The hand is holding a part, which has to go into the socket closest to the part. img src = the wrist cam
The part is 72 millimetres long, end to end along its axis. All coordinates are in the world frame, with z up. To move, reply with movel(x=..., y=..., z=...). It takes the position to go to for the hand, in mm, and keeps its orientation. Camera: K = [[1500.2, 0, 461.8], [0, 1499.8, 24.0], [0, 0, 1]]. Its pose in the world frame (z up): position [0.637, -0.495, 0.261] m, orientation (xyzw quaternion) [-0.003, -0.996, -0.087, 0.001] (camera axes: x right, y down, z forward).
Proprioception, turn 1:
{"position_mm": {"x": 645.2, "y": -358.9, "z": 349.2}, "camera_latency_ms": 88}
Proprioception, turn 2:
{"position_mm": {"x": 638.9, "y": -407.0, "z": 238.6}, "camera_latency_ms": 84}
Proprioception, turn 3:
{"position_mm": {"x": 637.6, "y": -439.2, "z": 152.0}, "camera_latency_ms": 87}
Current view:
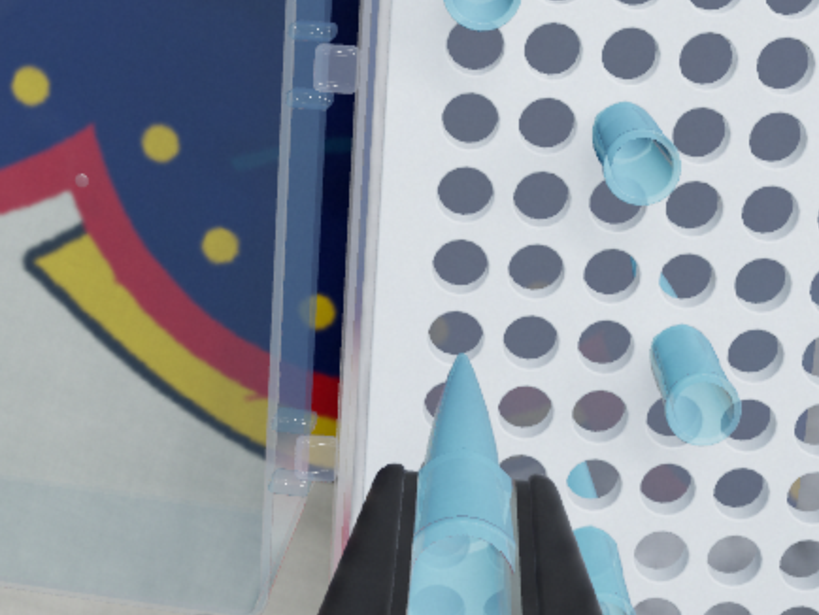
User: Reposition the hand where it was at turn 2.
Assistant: movel(x=638.9, y=-407.0, z=238.6)

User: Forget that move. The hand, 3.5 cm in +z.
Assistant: movel(x=637.6, y=-439.2, z=187.0)

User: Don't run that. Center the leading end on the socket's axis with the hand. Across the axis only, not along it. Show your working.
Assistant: Now at {"x": 637.6, "y": -439.2, "z": 152.0}
Move by {"x": 0.2, "y": 0.0, "z": 0.0}
x: 637.6 + 0.2 = 637.8
y: -439.2 + 0.0 = -439.2
z: 152.0 + 0.0 = 152.0
=> movel(x=637.8, y=-439.2, z=152.0)
